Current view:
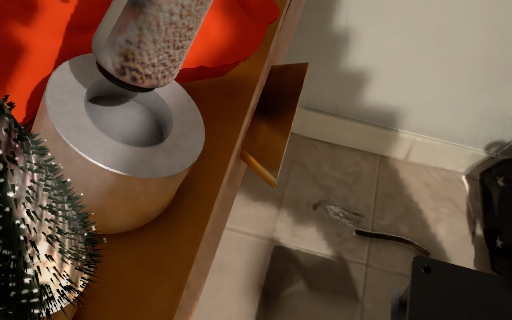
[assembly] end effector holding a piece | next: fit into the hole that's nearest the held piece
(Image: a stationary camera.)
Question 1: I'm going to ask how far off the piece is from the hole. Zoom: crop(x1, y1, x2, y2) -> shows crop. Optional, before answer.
crop(0, 0, 260, 260)
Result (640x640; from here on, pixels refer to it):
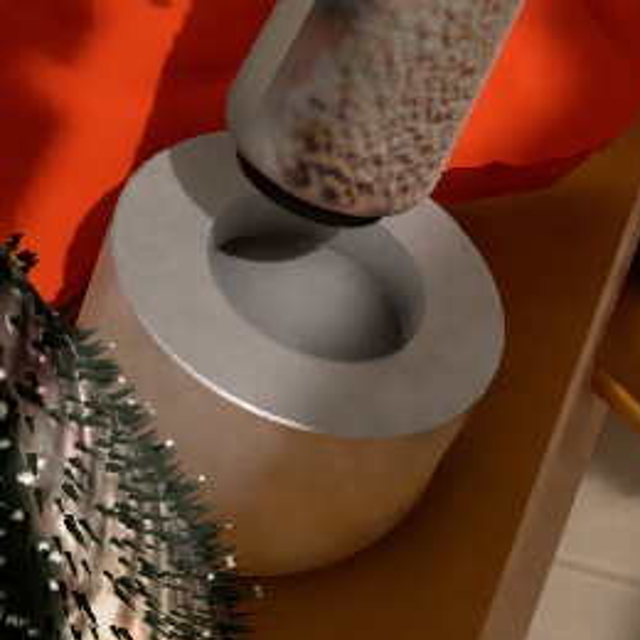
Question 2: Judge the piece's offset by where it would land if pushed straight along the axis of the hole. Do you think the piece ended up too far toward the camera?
Yes
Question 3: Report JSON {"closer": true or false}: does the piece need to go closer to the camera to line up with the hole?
{"closer": false}
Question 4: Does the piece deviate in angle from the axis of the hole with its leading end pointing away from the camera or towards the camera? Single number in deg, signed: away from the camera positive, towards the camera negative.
-7
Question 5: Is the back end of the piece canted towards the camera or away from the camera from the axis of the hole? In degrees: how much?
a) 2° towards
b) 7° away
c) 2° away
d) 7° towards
b
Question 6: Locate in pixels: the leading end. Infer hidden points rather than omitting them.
(313, 176)
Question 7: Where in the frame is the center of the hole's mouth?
(320, 272)
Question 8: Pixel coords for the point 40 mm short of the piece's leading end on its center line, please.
(397, 12)
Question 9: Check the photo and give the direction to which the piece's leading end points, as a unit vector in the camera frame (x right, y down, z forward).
[-0.50, 0.67, 0.55]
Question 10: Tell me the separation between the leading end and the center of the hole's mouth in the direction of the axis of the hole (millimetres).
24 mm
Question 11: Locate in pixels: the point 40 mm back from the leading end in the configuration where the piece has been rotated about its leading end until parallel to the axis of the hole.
(384, 21)
